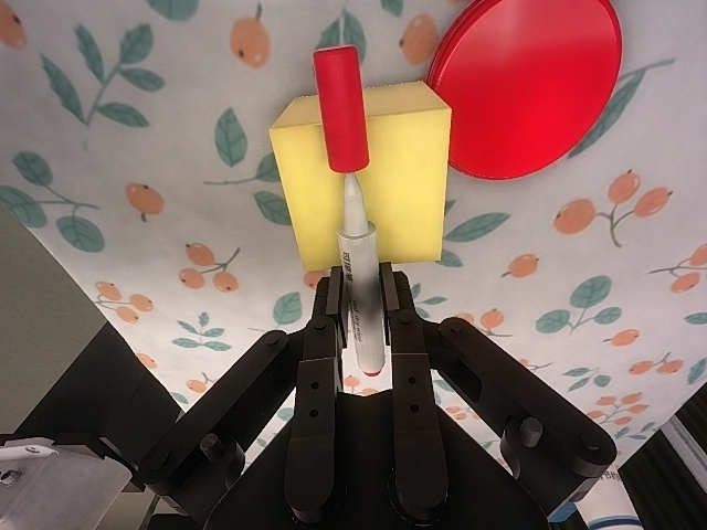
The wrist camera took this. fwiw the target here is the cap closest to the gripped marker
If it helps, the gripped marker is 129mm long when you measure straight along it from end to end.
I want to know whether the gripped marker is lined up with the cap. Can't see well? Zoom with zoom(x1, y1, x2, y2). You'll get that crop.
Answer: zoom(290, 130, 410, 250)
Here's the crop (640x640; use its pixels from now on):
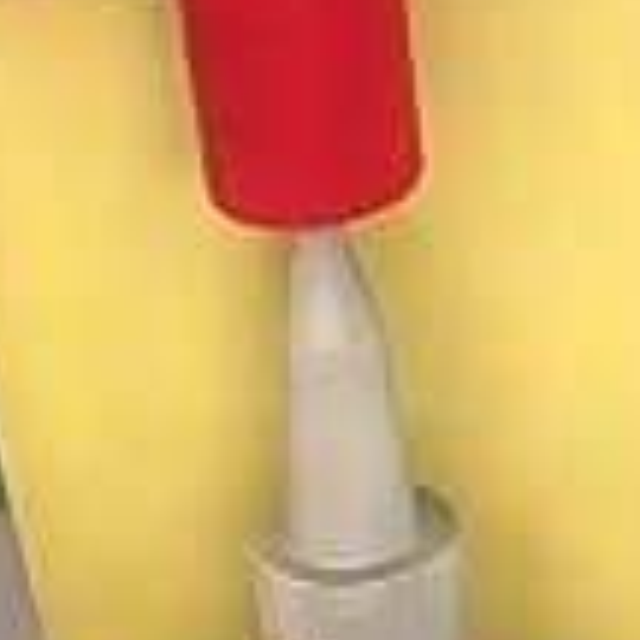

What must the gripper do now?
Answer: It's lined up and straight, so guide it straight in.
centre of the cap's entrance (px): (317, 192)
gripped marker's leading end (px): (319, 224)
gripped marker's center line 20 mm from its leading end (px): (346, 465)
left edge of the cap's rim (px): (225, 205)
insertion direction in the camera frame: [-0.12, -0.79, -0.61]
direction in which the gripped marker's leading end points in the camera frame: [-0.10, -0.79, -0.60]

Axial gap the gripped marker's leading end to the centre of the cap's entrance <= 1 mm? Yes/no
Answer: no
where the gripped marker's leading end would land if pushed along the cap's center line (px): (314, 184)
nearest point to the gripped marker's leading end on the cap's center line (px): (322, 232)
